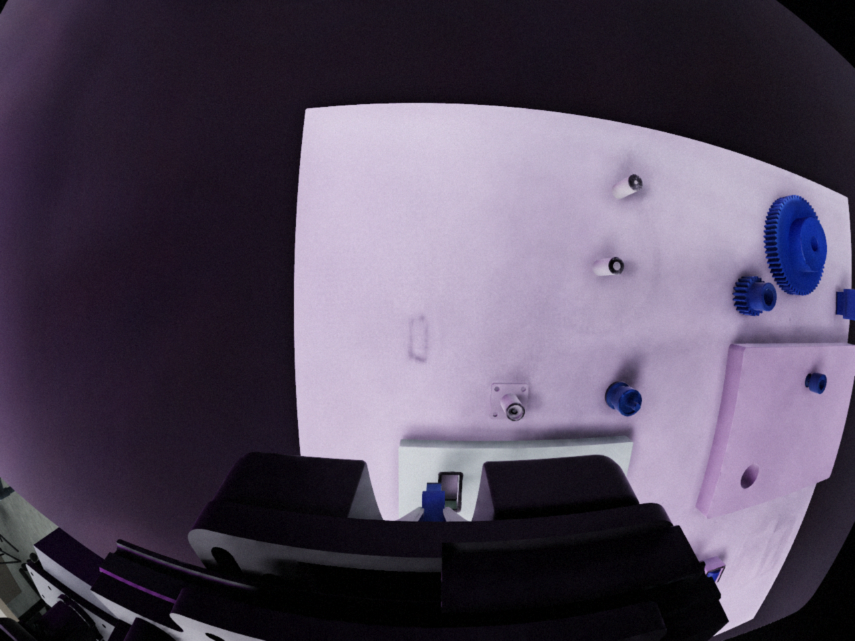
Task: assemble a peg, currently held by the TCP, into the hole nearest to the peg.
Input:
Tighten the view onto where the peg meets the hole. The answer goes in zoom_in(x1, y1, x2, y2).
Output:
zoom_in(390, 440, 490, 540)
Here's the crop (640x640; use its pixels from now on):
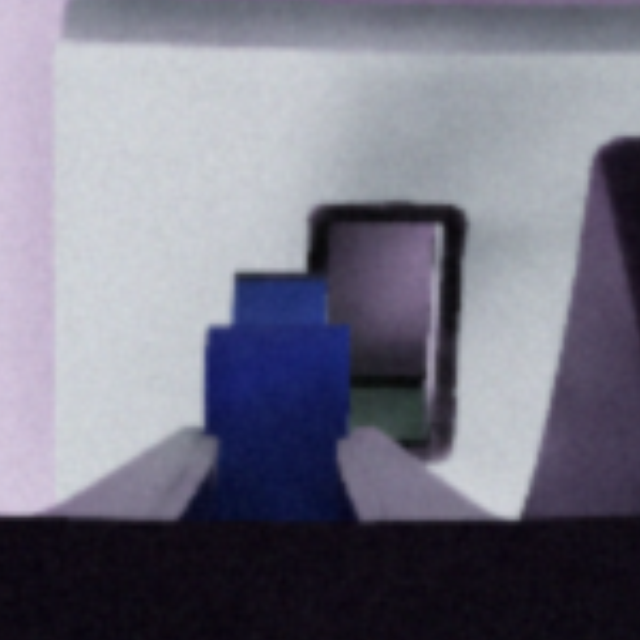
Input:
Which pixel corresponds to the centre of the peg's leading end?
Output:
[282, 375]
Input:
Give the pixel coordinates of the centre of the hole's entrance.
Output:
[380, 337]
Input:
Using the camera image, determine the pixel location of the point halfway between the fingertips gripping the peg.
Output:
[271, 477]
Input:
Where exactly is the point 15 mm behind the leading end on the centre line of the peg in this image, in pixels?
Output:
[278, 503]
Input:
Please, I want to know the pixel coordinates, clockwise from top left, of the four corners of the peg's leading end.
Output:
[234, 271], [327, 271], [328, 473], [238, 473]
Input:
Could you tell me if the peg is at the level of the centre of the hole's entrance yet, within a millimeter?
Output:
no
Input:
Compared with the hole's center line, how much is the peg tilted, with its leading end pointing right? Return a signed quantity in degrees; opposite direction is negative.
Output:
1
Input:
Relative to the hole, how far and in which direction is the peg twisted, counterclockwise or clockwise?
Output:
It's twisted 2° counterclockwise.
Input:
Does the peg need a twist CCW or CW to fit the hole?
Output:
It needs a 2° twist CW.
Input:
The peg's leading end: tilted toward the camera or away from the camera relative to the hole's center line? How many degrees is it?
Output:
toward, 4°
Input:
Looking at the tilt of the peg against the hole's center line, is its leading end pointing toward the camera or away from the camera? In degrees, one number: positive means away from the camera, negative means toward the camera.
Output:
-4
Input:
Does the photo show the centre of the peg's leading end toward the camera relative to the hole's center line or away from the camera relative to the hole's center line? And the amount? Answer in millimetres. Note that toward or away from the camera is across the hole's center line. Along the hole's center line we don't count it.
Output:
toward, 2.8 mm
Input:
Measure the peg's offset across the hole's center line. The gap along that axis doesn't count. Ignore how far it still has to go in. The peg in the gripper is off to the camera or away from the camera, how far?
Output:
To the camera, 2.8 mm.
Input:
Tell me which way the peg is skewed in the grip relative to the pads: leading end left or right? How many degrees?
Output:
0°
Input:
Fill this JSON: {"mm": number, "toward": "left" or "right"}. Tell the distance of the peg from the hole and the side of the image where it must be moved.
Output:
{"mm": 7.2, "toward": "right"}
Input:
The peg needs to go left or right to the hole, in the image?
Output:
Right
